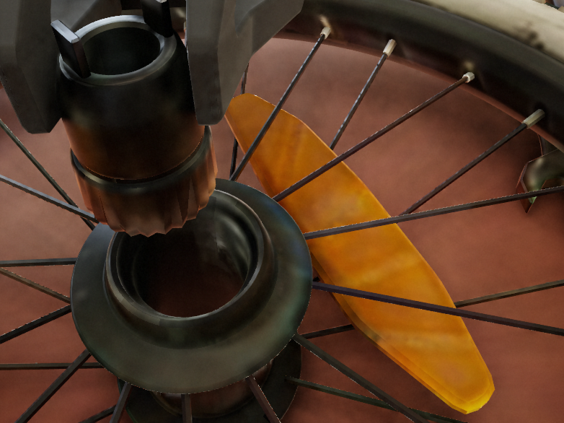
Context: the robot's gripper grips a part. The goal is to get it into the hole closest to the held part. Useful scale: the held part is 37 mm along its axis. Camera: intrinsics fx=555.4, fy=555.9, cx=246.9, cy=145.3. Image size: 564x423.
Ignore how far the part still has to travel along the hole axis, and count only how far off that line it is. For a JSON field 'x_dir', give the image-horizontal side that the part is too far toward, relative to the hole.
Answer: left
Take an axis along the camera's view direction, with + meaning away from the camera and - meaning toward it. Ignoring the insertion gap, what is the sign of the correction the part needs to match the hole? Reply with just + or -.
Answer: +
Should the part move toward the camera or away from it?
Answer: away
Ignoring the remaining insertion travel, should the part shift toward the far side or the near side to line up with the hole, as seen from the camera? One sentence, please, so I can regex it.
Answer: It should shift toward the far side.
